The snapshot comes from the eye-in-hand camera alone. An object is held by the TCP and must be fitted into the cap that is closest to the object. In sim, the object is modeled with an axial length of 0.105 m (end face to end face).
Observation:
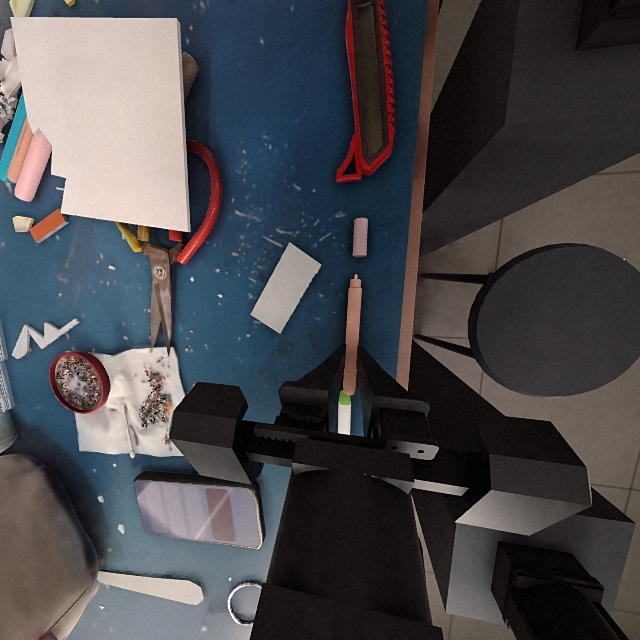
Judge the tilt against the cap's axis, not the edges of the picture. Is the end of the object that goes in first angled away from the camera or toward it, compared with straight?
away

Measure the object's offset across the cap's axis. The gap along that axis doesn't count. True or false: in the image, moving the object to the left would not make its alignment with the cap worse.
False

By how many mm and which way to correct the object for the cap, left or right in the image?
2.2 mm right
